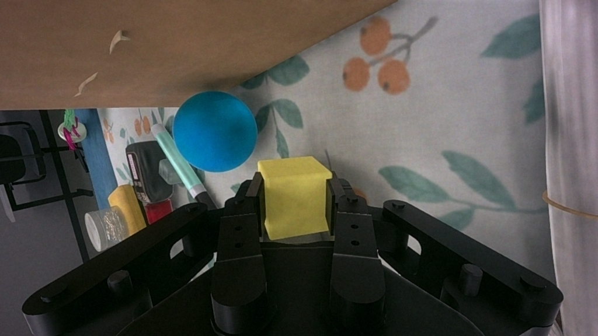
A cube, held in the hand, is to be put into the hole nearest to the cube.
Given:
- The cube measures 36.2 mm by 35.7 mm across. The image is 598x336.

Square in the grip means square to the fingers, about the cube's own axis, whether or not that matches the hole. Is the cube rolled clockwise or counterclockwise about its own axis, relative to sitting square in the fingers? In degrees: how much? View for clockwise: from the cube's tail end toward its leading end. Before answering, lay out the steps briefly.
Across its leading end, its midline runs from (264, 225) to (320, 216)
Square in the fingers, that would run from (264, 221) to (322, 220)
So it's rolled about 15° counterclockwise
Answer: Counterclockwise, 15 degrees
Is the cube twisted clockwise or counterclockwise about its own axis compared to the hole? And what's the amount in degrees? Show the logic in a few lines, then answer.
Across its leading end, its midline runs from (264, 225) to (320, 216)
Matched to the hole, that would run from (264, 222) to (322, 219)
So it's rolled about 12° counterclockwise
Answer: Counterclockwise, 12 degrees
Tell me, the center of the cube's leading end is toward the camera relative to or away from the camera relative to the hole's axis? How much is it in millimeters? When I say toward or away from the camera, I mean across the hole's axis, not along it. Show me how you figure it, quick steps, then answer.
Leading end at (293, 221), hole at (293, 226)
Gap along the axis ≈ 1.3 mm
Pushed straight in, it lands at (293, 223)
Its miss has a component of 3.5 px away from the camera
Scale that way ≈ 0.77 px/mm
Offset = 3.5 / 0.77 = 4.5 mm
Answer: Away, 4.5 mm
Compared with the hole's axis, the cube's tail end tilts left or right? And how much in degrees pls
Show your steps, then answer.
Leading end at (293, 221)
30 mm back along its center line: (292, 175)
If it were straight, that would be at (293, 174)
The difference has a component of 0.4 px left
At about 1.7 px/mm, that's 0.4 / 1.7 = 0.2 mm
Its tail end leans asin(0.2 / 30) = 0° that way
Answer: 0 degrees
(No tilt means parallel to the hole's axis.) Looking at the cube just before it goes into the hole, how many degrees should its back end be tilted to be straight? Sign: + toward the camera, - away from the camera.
-2°
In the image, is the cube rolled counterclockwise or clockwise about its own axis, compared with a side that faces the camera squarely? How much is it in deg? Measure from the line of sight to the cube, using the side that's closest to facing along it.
Counterclockwise, 15 degrees
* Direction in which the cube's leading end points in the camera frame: [0.01, 0.95, 0.30]
